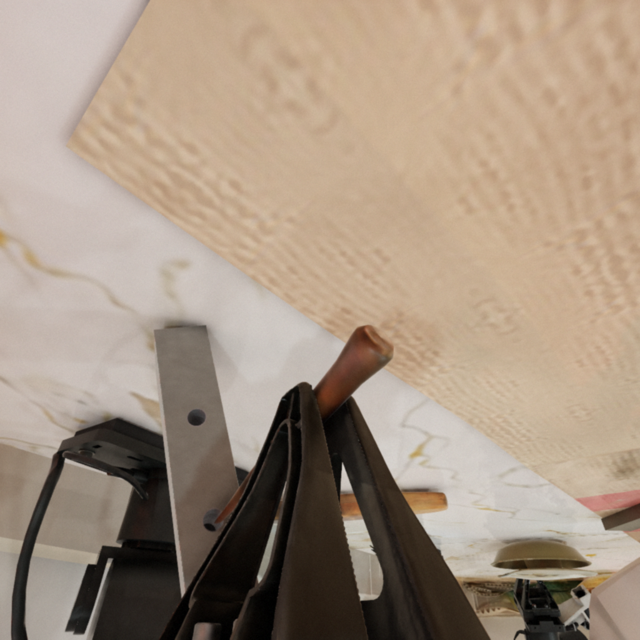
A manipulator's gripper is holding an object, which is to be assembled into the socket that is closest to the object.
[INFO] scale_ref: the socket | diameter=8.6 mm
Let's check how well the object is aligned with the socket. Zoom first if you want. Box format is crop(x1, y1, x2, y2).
crop(170, 480, 270, 580)
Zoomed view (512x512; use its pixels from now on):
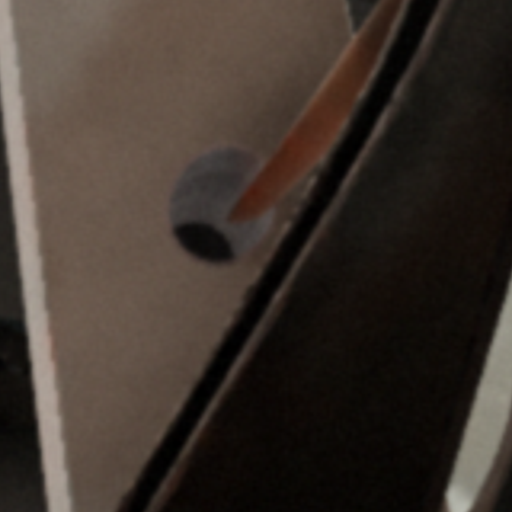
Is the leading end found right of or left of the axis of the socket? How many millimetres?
1.6 mm right
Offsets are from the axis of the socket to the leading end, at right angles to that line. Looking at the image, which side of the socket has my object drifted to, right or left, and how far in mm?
Right, 1.6 mm
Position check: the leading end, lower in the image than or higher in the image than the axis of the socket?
Lower
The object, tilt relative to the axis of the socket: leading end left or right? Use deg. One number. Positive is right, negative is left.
-17
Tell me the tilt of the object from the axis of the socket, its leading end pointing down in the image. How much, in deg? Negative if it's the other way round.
19
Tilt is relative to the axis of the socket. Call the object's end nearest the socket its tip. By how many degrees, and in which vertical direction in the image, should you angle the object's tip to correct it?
19° up
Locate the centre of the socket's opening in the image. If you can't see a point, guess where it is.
(222, 203)
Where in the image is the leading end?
(242, 218)
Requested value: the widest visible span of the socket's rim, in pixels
116
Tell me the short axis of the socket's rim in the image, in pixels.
101
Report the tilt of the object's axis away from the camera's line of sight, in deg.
36
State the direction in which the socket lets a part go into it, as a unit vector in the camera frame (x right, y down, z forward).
[-0.30, 0.58, 0.76]
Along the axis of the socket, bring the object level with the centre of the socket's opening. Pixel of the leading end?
(238, 226)
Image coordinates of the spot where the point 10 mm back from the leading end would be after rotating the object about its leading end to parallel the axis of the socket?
(255, 195)
